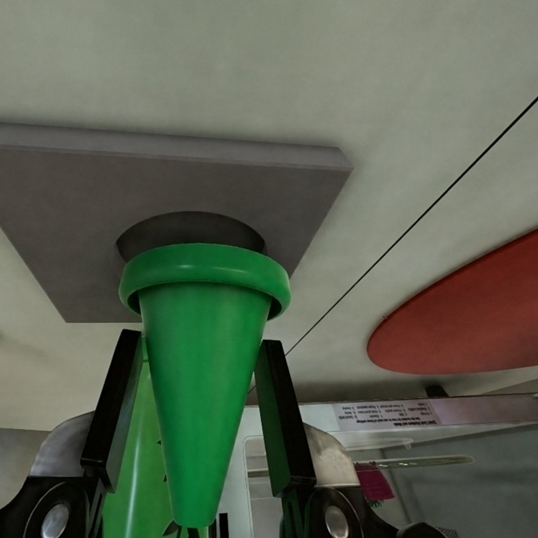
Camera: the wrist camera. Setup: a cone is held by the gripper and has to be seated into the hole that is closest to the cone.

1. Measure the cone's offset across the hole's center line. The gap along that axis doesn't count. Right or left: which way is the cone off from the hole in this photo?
It's off to the right.
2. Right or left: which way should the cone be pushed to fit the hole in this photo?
It should be pushed to the left.
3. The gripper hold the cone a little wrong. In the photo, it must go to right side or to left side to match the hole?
Left side
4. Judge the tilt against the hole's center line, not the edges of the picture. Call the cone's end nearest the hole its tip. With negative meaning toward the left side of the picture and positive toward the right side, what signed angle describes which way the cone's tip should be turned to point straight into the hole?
-4°
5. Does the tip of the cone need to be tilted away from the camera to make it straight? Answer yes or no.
yes
